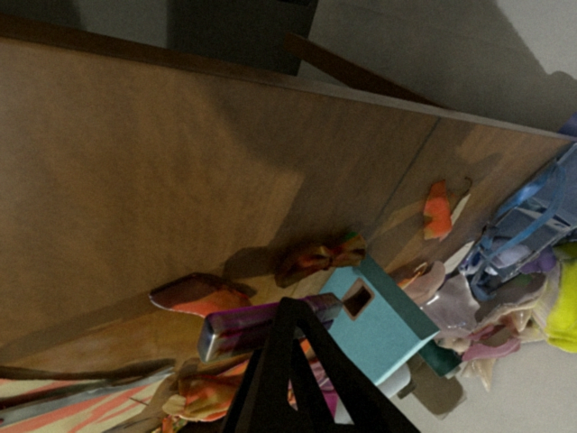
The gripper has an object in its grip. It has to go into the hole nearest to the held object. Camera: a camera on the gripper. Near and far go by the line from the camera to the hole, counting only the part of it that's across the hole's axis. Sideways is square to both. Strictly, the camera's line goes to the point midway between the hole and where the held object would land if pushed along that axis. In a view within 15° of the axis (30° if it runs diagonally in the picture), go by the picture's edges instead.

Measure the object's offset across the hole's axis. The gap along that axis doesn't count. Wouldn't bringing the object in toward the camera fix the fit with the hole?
No
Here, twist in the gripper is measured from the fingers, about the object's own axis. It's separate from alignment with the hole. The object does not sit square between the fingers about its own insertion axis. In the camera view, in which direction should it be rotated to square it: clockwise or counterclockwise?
Clockwise
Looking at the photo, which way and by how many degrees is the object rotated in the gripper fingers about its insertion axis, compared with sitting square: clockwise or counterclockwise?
counterclockwise, 13.1°
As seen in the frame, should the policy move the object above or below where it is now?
Above
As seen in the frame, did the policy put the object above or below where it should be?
Below
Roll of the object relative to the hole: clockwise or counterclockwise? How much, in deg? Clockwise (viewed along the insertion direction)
Counterclockwise, 11.2°
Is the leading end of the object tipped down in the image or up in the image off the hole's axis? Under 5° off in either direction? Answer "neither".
neither
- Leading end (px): (332, 310)
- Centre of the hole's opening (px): (356, 299)
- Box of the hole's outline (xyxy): [341, 280, 372, 318]
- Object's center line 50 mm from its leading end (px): (265, 325)
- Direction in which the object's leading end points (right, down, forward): [0.78, 0.06, 0.62]
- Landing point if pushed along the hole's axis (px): (360, 302)
